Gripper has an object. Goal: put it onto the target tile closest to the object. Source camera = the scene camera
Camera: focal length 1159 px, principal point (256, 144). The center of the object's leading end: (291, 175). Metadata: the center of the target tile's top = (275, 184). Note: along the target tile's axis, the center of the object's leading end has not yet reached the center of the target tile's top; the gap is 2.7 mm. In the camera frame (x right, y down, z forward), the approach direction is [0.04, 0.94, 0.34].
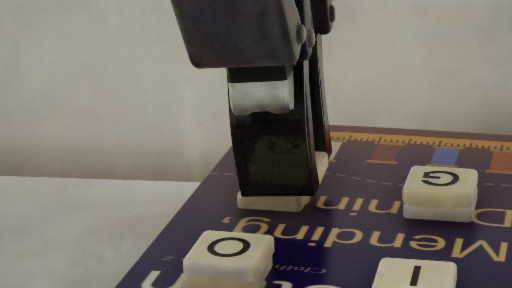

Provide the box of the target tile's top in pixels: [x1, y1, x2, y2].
[235, 170, 314, 198]
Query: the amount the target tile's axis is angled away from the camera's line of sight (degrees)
68 degrees
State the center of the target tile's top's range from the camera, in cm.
34.2 cm
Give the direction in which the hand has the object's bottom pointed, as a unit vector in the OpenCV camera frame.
[0.05, 0.94, 0.34]
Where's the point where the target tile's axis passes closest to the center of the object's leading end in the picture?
(275, 175)
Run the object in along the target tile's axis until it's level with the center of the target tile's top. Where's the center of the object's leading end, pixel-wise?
(291, 183)
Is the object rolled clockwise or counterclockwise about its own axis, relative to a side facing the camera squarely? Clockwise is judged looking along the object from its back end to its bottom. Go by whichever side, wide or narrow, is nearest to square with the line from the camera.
Clockwise
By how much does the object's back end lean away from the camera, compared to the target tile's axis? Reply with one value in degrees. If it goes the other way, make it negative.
0
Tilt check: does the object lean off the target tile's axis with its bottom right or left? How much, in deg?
0 degrees
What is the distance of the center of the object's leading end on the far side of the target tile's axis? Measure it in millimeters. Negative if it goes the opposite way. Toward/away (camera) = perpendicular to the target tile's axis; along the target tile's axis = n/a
0
